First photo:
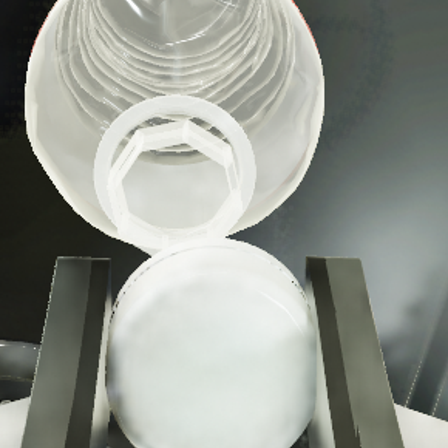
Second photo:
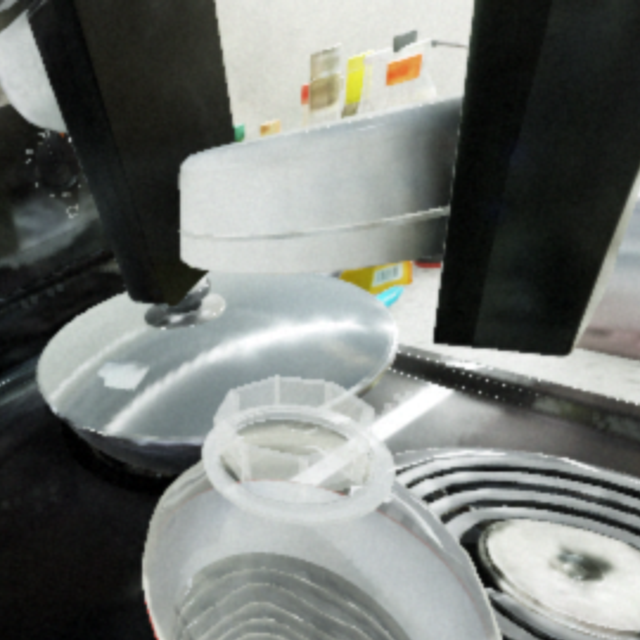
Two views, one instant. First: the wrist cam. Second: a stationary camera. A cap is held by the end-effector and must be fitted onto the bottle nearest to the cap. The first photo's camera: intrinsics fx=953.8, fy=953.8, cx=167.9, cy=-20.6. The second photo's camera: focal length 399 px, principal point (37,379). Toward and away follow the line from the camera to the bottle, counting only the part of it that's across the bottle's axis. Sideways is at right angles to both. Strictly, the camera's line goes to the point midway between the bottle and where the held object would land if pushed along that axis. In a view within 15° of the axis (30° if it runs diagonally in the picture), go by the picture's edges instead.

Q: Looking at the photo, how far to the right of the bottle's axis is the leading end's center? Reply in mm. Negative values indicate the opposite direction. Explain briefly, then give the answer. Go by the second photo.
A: Leading end at (314,241), bottle at (289,413)
Gap along the axis ≈ 31.5 mm
Pushed straight on, it lands at (307,445)
Its miss has a component of 19.0 px right
Scale that way ≈ 7.47 px/mm
Offset = 19.0 / 7.47 = 2.5 mm
Final answer: 2.5
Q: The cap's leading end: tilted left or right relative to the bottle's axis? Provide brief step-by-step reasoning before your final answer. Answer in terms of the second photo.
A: Leading end at (314,241)
10 mm back along its center line: (321,141)
If it were straight, that would be at (316,144)
The difference has a component of 5.5 px right
At about 12.36 px/mm, that's 5.5 / 12.36 = 0.4 mm
Its rear end leans asin(0.4 / 10) = 2° that way, so its leading end points left
Final answer: left
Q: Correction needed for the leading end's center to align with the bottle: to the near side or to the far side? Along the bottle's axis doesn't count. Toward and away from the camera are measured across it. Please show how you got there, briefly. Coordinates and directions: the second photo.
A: The second photo: leading end at (314,241), bottle at (289,413)
The first photo: leading end at (210,337), bottle at (175,199)
Let g be the gap along the axis, d the offset away from the second photo's camera, and s the offset to the right in the second photo
s ≈ 2.5 mm
In the second photo it looks 19.6 mm out along the axis: 0.77 g + 0.63 d - 0.01 s = 19.6
In the first photo it looks 18.1 mm out along the axis: 0.41 g - 0.82 d - 0.39 s = 18.1
Solving: g = 31.6 mm, d = -7.5 mm
Final answer: far side
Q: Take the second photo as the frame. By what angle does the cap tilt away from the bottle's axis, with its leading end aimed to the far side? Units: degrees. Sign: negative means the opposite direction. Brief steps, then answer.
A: Leading end at (314,241)
10 mm back along its center line: (321,141)
If it were straight, that would be at (316,144)
The difference has a component of 2.4 px to the far side
At about 1.72 px/mm, that's 2.4 / 1.72 = 1.4 mm
Its rear end leans asin(1.4 / 10) = 8° that way, so its leading end points to the near side
Final answer: -8
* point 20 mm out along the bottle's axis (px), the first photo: (173,256)
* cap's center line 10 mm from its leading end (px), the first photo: (211,370)
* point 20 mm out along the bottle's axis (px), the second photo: (289,305)
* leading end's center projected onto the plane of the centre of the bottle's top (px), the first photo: (206,232)
